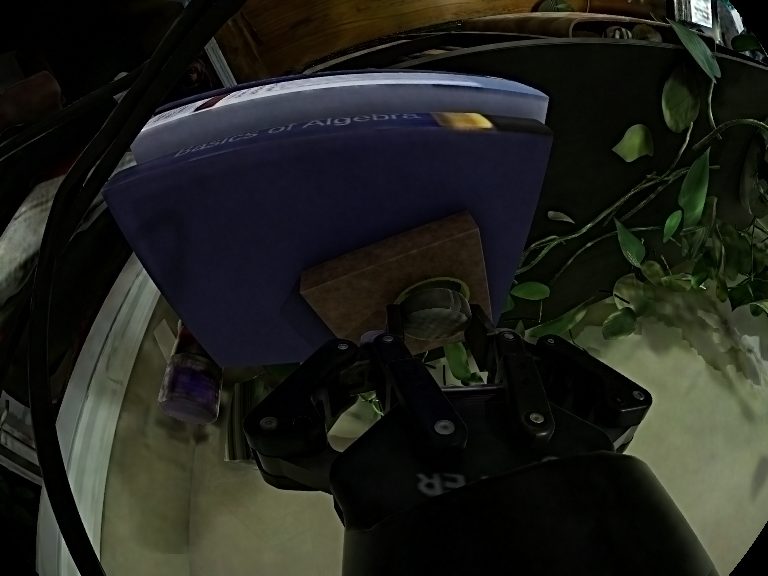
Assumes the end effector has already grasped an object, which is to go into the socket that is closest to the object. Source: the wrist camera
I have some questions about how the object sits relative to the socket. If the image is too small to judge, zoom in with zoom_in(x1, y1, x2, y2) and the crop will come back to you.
zoom_in(350, 220, 500, 370)
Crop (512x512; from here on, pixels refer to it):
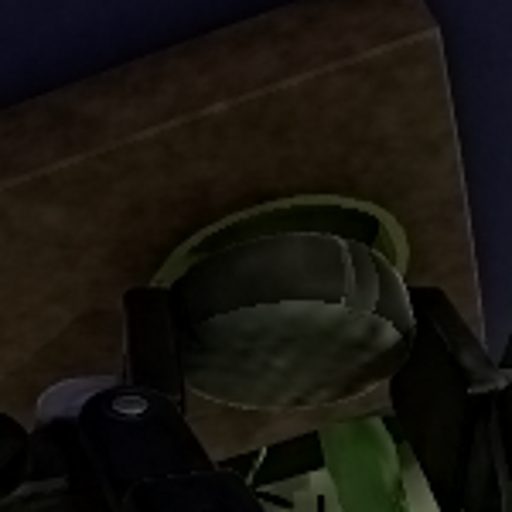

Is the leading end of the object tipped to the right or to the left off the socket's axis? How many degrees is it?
9° right

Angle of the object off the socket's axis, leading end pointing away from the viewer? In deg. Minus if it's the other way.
-4

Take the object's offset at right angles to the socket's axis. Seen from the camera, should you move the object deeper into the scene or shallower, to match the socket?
Deeper
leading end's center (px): [280, 287]
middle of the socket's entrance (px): [279, 285]
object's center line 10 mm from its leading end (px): [286, 338]
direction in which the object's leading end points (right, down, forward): [0.00, -0.79, 0.62]
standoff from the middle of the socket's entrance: 4.0 mm
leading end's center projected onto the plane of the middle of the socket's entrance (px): [275, 269]
